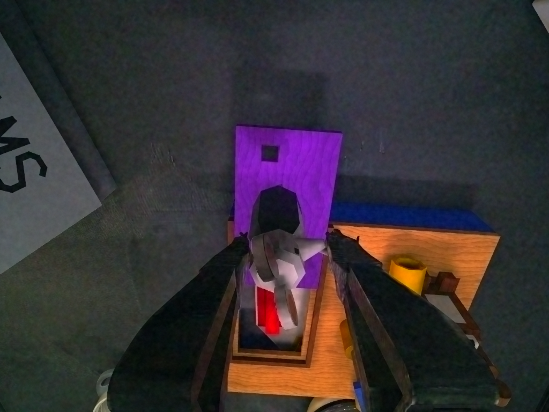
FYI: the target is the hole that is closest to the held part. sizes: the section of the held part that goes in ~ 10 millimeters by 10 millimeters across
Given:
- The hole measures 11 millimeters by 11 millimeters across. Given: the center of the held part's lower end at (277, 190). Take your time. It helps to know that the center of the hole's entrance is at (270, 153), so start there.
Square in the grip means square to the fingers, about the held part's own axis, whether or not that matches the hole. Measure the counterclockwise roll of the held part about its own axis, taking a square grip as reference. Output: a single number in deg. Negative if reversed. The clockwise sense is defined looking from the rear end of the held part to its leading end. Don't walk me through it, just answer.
+18
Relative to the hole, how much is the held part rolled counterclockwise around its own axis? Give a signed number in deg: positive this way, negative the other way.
+23
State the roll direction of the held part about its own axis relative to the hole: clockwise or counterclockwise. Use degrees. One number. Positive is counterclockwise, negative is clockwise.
+23
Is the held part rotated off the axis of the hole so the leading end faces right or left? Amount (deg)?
Left, 1°
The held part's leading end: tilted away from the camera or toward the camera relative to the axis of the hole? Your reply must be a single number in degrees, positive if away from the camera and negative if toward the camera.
-1
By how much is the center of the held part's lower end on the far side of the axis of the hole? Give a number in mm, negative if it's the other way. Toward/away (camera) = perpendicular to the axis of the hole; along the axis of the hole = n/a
+15.4
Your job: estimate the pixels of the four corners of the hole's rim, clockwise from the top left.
(262, 145), (279, 146), (277, 162), (261, 161)
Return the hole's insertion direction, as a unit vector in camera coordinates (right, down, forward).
[0.02, -0.44, 0.90]
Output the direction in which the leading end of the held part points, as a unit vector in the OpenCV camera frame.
[0.01, -0.45, 0.89]
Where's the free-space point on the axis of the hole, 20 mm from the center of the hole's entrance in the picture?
(269, 163)
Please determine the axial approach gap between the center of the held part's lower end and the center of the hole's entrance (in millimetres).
28.2 mm
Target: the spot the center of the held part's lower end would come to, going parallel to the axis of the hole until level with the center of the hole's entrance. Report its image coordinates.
(277, 174)
